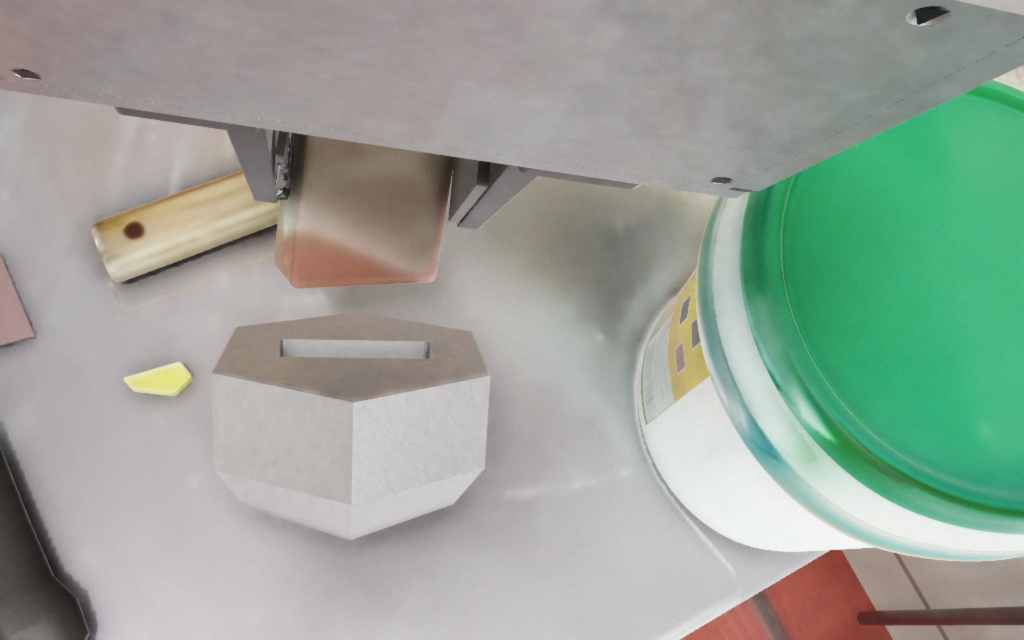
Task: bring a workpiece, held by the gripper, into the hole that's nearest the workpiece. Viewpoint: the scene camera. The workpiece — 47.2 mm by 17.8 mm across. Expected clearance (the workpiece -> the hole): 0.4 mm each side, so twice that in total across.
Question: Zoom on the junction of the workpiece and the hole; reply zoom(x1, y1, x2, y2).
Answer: zoom(190, 100, 540, 450)
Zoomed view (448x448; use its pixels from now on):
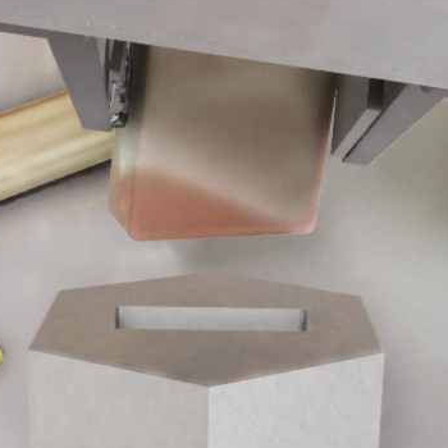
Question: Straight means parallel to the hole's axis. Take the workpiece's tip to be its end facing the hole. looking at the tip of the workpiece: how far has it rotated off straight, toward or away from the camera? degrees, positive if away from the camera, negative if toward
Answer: +9°
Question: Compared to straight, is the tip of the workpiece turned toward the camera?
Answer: No
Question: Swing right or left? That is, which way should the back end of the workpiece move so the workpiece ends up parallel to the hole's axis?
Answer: left
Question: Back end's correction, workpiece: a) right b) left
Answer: b
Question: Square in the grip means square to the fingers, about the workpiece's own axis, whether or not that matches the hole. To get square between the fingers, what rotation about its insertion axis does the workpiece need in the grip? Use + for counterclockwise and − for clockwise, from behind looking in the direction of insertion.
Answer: -21°
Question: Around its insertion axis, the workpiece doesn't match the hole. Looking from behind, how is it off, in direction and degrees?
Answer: Counter-clockwise by 22°
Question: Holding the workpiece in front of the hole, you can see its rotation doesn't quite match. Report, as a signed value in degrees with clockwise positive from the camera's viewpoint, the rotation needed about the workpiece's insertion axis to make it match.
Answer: +22 degrees
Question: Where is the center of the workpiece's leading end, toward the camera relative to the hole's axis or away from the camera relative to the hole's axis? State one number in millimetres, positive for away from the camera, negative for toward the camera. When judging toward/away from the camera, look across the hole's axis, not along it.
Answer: 0
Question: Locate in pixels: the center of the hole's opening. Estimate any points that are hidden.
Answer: (212, 318)
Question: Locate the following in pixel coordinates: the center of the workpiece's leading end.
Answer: (211, 226)
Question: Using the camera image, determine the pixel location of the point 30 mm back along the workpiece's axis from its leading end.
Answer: (226, 106)
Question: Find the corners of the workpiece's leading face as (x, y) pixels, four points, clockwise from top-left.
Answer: (106, 215), (284, 210), (313, 237), (129, 244)
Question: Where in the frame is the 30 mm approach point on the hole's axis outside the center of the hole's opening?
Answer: (214, 198)
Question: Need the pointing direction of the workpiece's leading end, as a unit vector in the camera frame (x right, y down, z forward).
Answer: [-0.18, 0.91, 0.38]
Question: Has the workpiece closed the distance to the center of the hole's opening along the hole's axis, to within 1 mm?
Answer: no
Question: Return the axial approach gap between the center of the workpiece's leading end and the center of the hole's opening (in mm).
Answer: 23 mm
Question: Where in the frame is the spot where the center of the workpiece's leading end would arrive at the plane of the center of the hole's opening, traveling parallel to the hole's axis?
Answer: (210, 318)
